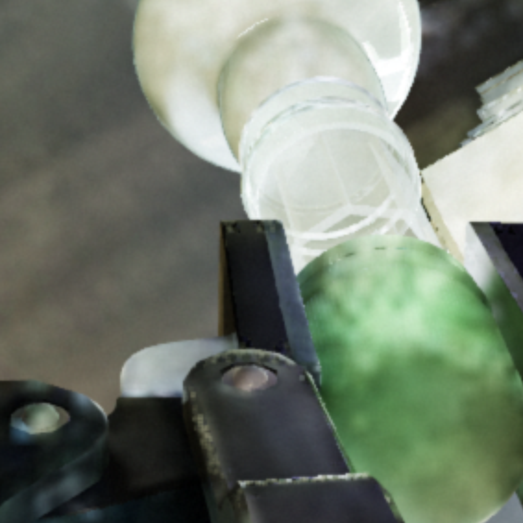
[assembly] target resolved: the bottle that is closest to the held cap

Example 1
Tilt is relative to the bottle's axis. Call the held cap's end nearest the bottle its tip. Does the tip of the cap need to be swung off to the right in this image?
No.
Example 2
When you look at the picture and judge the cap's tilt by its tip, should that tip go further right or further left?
The tip should go further left.
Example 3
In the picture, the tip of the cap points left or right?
right
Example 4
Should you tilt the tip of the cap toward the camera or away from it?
toward
